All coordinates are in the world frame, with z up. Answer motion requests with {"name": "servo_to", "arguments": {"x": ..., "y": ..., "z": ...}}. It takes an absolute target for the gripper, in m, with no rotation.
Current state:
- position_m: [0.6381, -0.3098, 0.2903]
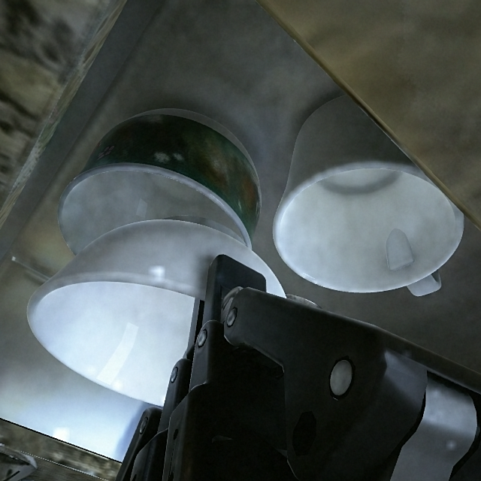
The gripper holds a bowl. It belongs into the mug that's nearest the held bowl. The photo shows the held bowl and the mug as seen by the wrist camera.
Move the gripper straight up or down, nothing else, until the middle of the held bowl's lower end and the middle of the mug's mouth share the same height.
{"name": "servo_to", "arguments": {"x": 0.6381, "y": -0.3098, "z": 0.2811}}
